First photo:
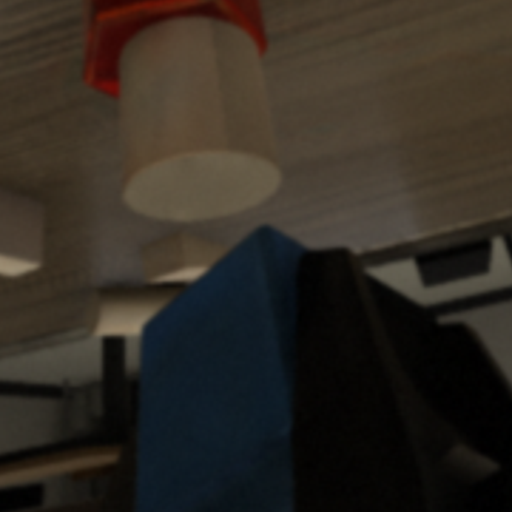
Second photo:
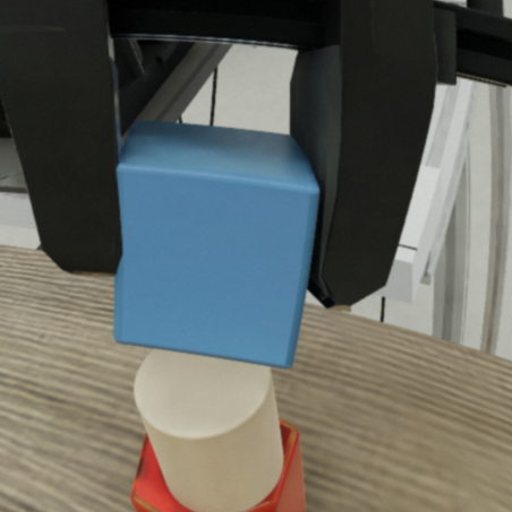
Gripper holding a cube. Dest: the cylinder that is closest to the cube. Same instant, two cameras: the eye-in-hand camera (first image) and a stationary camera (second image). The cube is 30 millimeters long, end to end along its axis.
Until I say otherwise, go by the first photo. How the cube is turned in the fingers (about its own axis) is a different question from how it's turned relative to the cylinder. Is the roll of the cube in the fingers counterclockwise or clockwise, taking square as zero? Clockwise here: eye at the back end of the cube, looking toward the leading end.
clockwise
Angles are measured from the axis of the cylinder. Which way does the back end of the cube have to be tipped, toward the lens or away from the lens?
Away from the lens
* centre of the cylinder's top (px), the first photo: (204, 191)
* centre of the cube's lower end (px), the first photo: (263, 306)
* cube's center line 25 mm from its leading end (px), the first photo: (290, 466)
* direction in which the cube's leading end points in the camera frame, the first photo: [-0.17, -0.57, 0.81]
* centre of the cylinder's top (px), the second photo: (200, 378)
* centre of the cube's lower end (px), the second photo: (206, 315)
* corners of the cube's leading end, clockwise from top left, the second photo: (133, 270), (284, 290), (293, 373), (111, 346)
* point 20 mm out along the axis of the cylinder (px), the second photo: (178, 306)
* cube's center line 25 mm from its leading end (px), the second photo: (216, 175)
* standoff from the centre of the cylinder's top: 22.0 mm
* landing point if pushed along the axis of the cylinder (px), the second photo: (227, 396)
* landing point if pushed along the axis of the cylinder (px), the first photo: (245, 185)
